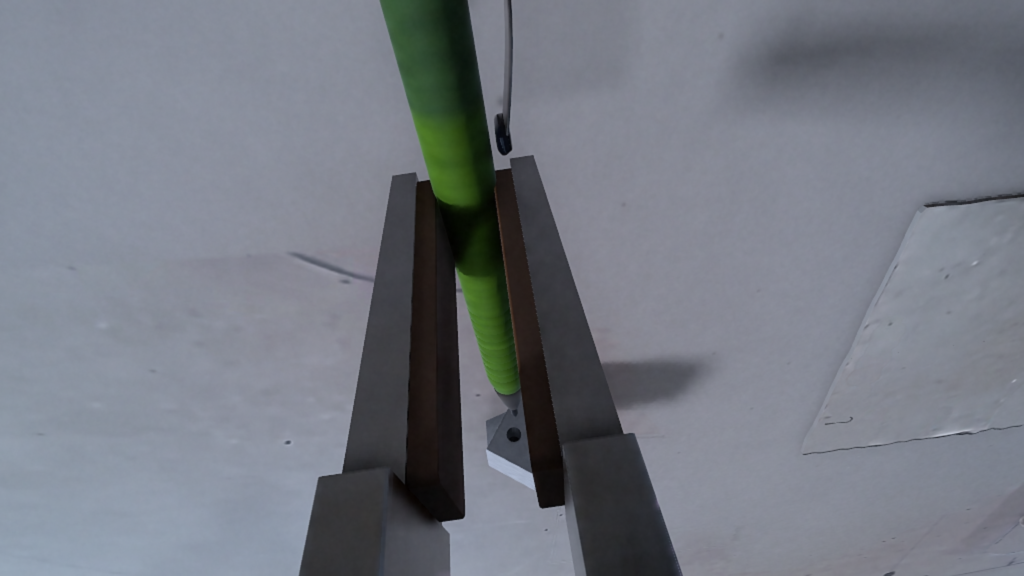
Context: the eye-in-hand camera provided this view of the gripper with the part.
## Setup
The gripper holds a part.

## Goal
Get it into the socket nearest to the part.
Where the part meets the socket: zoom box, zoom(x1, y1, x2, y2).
zoom(460, 340, 590, 470)
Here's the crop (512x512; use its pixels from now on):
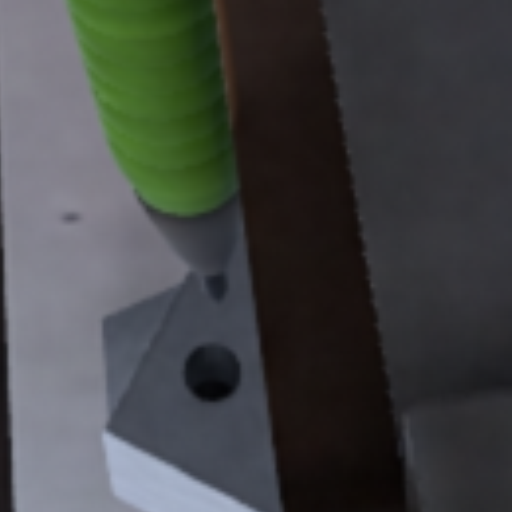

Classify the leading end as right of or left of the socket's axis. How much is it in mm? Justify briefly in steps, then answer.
Leading end at [219, 301], socket at [212, 372]
Gap along the axis ≈ 25.4 mm
Pushed straight in, it lands at [219, 400]
Its miss has a component of 7.4 px right
Scale that way ≈ 11.52 px/mm
Offset = 7.4 / 11.52 = 0.6 mm
Answer: right, 0.6 mm

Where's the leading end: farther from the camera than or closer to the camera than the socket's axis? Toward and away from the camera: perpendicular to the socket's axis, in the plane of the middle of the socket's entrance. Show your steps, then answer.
Leading end at [219, 301], socket at [212, 372]
Gap along the axis ≈ 25.4 mm
Pushed straight in, it lands at [219, 400]
Its miss has a component of 27.8 px closer to the camera
Scale that way ≈ 11.59 px/mm
Offset = 27.8 / 11.59 = 2.4 mm
Answer: closer

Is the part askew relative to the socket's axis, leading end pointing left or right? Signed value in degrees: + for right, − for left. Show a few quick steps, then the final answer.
Leading end at [219, 301]
30 mm back along its center line: [178, 105]
If it were straight, that would be at [218, 137]
The difference has a component of 39.7 px left
At about 16.1 px/mm, that's 39.7 / 16.1 = 2.5 mm
Its back end leans asin(2.5 / 30) = 5° that way, so its leading end points right
Answer: +5

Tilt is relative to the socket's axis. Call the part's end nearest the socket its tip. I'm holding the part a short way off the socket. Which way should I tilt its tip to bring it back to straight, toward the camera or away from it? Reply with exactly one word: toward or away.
away

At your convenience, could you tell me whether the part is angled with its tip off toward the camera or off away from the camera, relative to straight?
Toward

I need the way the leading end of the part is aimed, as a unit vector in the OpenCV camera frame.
[0.09, 0.62, 0.78]

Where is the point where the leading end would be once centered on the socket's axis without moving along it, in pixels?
[210, 270]
